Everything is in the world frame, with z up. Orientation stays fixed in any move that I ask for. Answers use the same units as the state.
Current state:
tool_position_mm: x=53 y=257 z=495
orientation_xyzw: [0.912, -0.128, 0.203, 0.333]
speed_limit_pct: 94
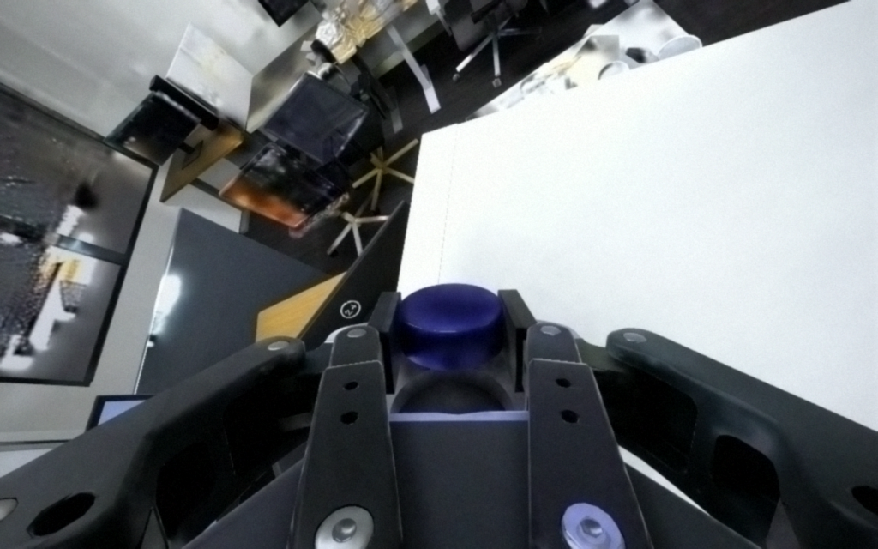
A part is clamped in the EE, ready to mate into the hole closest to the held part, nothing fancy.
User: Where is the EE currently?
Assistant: x=53 y=257 z=495
